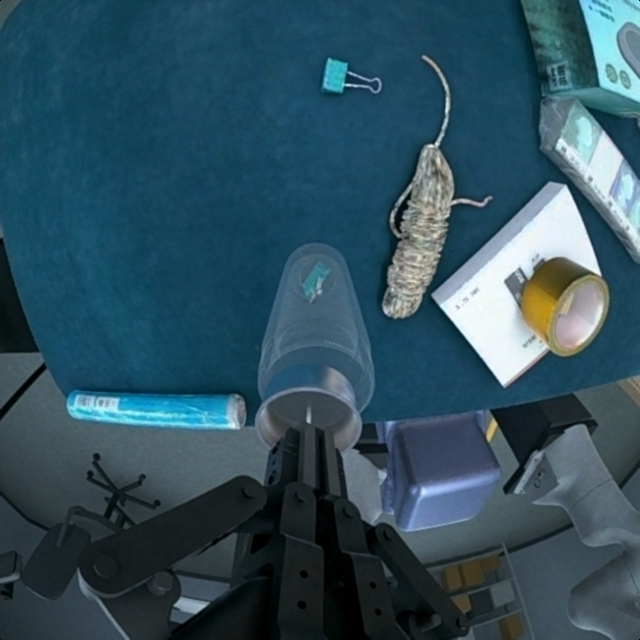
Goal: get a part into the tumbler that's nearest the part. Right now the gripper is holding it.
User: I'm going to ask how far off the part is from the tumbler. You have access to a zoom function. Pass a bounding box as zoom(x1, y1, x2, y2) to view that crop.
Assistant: zoom(200, 310, 420, 530)
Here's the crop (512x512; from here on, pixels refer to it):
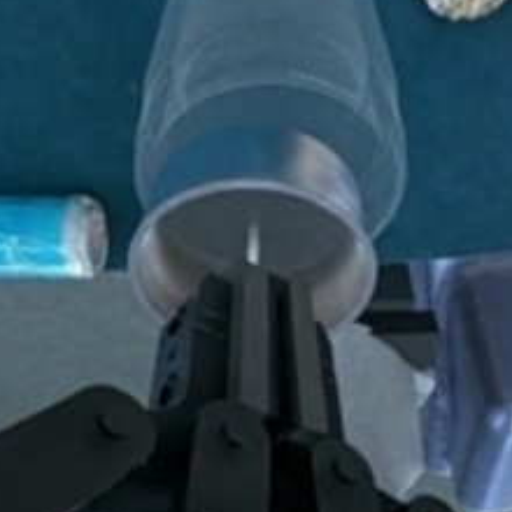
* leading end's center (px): [254, 211]
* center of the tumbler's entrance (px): [270, 186]
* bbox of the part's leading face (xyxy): [149, 123, 359, 284]
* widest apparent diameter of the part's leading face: 210 px
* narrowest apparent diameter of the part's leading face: 161 px
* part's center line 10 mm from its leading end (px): [253, 240]
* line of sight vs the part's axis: 40 degrees
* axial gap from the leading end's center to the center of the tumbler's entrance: 3 mm
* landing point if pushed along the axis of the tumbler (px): [254, 203]

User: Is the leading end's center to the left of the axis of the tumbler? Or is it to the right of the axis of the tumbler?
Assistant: left

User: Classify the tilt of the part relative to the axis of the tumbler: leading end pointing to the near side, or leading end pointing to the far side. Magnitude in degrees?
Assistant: 3 degrees to the far side

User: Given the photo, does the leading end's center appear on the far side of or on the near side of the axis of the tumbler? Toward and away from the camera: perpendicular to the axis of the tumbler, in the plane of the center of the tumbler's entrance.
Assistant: far side

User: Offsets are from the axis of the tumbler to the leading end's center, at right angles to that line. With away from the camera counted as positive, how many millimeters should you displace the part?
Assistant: -5 mm
